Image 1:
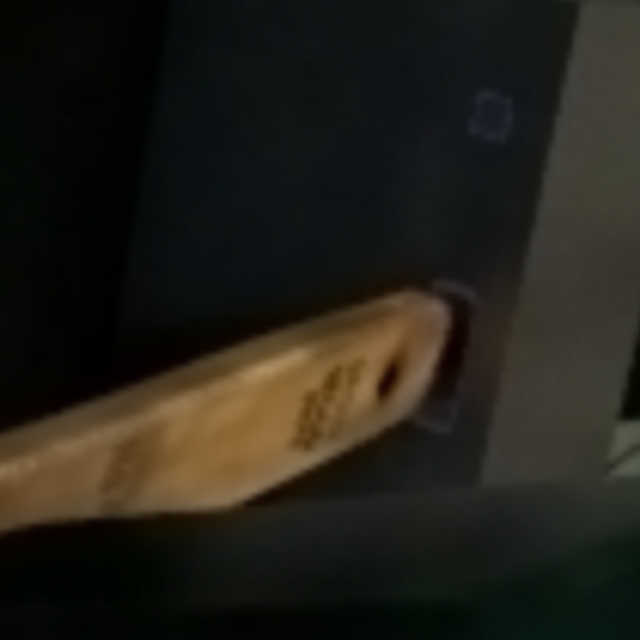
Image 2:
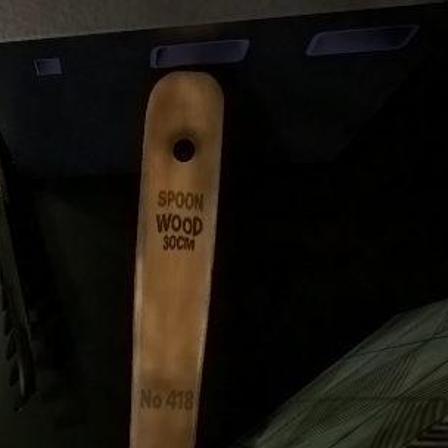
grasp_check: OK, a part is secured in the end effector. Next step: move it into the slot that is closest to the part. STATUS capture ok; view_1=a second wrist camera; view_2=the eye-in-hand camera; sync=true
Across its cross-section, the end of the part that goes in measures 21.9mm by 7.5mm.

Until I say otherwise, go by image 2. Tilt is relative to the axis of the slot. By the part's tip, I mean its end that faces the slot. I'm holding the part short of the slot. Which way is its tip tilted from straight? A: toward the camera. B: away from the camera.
B

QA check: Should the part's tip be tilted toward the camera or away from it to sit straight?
The tip should be tilted 12° toward the camera.

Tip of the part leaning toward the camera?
No

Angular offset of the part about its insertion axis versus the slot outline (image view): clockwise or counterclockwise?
clockwise

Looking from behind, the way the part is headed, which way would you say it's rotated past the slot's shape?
Clockwise.

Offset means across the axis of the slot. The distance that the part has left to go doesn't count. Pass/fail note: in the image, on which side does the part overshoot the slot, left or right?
Left
